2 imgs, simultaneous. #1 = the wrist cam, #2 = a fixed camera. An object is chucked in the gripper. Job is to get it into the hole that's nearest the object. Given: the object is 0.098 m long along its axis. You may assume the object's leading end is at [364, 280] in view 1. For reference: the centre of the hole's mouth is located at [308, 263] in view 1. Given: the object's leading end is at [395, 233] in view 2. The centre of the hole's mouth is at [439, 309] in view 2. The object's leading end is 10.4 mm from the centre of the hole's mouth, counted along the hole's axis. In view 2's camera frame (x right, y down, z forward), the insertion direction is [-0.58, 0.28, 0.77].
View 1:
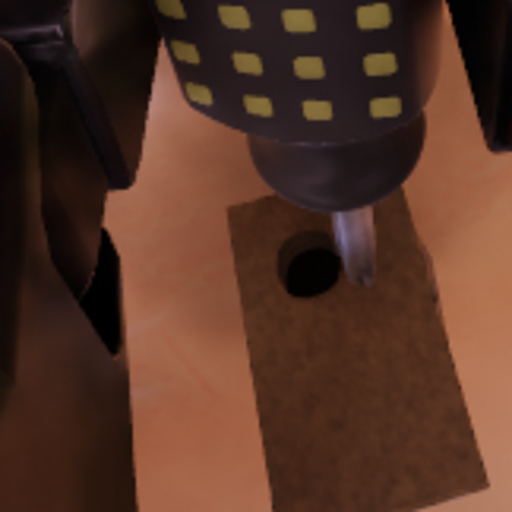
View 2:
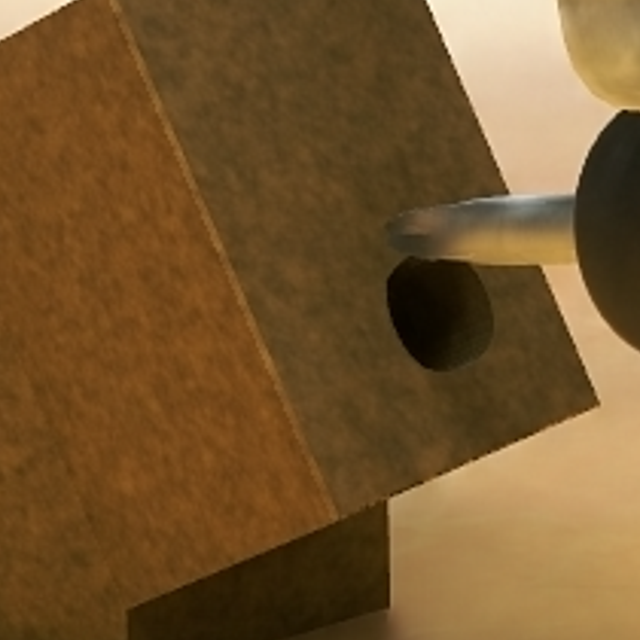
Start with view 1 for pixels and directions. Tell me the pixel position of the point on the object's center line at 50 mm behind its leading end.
[331, 87]

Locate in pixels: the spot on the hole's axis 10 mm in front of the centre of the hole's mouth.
[302, 248]

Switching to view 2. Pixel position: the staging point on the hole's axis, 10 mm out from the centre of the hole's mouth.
[499, 282]

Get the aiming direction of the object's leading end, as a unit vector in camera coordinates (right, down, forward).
[-0.63, 0.04, 0.78]

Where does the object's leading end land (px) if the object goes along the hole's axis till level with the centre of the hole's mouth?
[333, 262]

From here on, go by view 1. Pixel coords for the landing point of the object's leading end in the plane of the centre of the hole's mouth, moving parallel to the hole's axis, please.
[368, 294]

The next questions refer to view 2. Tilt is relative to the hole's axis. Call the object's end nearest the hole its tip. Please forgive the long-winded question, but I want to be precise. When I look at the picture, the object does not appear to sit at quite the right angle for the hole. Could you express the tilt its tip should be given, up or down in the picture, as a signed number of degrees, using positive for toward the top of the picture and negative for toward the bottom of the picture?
-14.0°

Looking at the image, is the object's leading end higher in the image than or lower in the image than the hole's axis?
higher

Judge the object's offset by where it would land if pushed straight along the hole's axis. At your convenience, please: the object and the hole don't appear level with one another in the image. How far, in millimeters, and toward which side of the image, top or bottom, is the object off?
Toward the top, 8 mm

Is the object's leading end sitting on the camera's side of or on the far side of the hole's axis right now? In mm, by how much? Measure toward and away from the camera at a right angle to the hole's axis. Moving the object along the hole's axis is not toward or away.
camera's side, 9 mm

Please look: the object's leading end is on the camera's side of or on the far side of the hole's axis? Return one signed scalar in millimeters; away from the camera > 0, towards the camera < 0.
-9

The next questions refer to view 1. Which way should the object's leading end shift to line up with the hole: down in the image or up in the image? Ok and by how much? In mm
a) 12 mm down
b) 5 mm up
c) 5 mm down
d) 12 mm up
b
